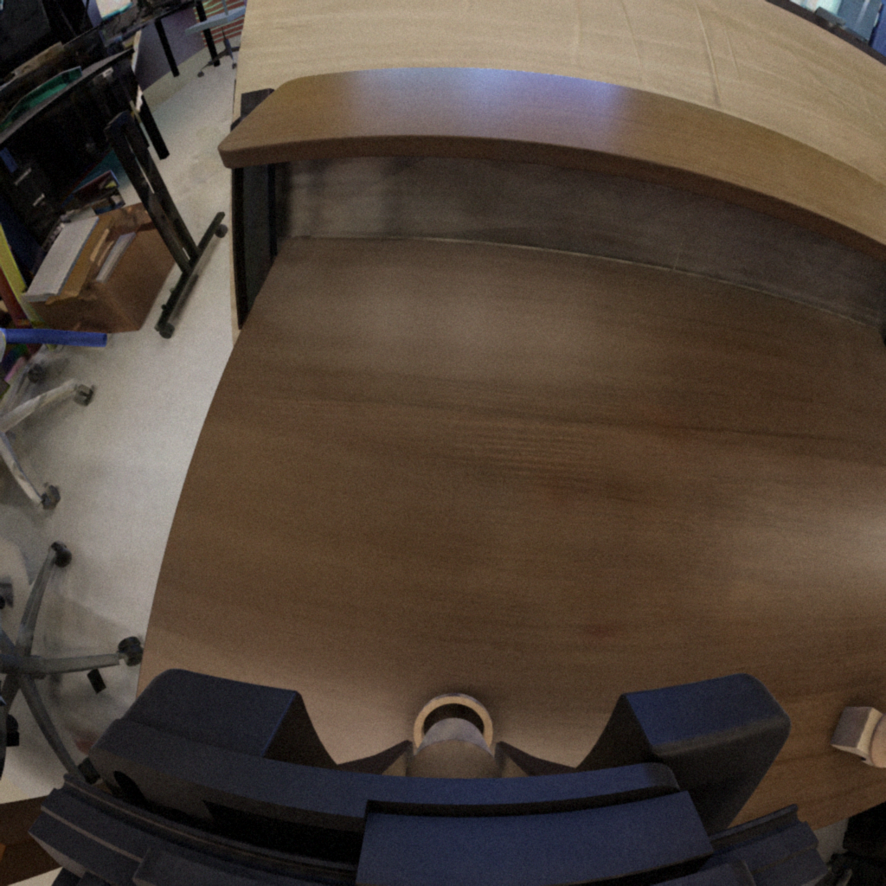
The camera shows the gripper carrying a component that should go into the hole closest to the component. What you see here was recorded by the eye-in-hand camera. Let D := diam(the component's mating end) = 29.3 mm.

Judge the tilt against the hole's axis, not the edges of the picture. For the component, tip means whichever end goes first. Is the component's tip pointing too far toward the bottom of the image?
Yes

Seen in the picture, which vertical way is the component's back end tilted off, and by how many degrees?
Up, 5°

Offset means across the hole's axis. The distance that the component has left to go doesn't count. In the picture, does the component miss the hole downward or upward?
It misses downward in the picture.

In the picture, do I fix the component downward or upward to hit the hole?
Fix it upward in the picture.

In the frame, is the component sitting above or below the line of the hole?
Below
